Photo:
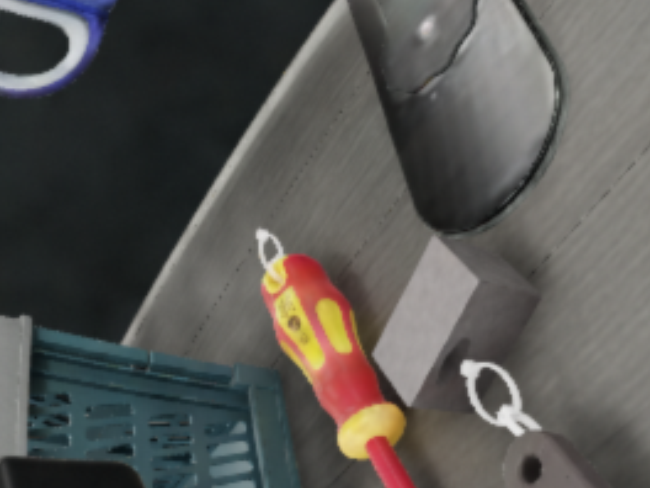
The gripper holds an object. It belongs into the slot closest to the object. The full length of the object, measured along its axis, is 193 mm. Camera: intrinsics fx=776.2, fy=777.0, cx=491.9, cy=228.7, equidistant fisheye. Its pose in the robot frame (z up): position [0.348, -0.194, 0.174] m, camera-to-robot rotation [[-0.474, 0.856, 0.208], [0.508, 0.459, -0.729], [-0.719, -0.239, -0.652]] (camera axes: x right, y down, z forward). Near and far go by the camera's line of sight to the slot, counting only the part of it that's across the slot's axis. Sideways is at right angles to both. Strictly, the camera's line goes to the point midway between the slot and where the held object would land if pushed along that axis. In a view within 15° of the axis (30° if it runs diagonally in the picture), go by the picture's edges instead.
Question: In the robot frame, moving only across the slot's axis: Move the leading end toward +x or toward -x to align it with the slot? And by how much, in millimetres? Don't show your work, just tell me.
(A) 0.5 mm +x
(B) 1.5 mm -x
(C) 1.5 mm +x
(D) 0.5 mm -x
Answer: C
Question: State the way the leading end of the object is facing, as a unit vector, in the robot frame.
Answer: [0.02, -1.00, 0.00]
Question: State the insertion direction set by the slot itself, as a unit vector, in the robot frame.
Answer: [0.00, -1.00, 0.00]
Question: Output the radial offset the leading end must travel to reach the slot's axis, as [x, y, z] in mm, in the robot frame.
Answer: [1.5, 0.0, 3.0]
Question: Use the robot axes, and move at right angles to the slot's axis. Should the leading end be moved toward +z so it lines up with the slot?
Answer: Yes
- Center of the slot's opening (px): (453, 362)
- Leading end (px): (465, 362)
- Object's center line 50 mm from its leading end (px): (558, 466)
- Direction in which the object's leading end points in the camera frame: [-0.51, -0.44, 0.74]
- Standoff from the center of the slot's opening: 1.3 mm
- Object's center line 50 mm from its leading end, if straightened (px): (556, 469)
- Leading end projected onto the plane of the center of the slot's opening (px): (463, 359)
